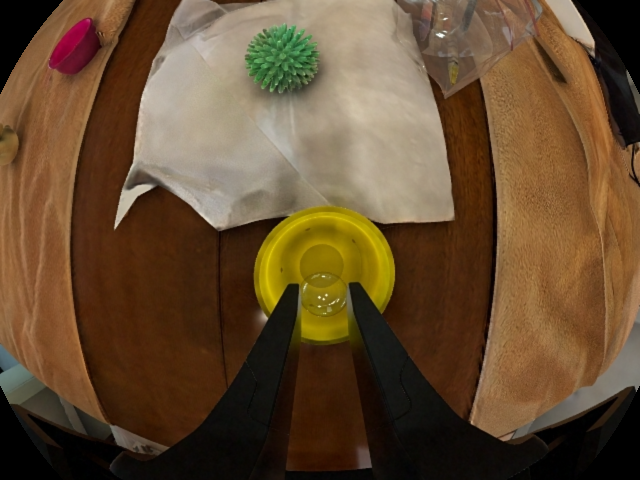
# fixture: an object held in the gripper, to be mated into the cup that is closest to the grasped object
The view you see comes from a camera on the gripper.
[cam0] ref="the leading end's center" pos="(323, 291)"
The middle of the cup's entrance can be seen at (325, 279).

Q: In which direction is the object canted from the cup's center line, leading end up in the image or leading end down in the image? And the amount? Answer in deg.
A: Up, 10°
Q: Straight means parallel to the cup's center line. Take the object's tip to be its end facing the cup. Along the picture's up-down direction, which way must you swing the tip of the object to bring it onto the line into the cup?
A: Downward
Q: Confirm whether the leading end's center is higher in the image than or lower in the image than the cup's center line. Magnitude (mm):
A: Lower, 4.2 mm
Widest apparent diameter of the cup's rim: 132 px
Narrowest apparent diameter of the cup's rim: 126 px
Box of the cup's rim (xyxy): [259, 212, 390, 340]
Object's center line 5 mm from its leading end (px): (324, 297)
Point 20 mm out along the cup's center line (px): (330, 291)
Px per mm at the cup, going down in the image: 2.4
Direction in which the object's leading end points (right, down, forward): [-0.07, -0.21, 0.98]
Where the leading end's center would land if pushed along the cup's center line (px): (322, 289)
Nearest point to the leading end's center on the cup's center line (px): (326, 281)
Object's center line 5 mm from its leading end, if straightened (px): (324, 295)
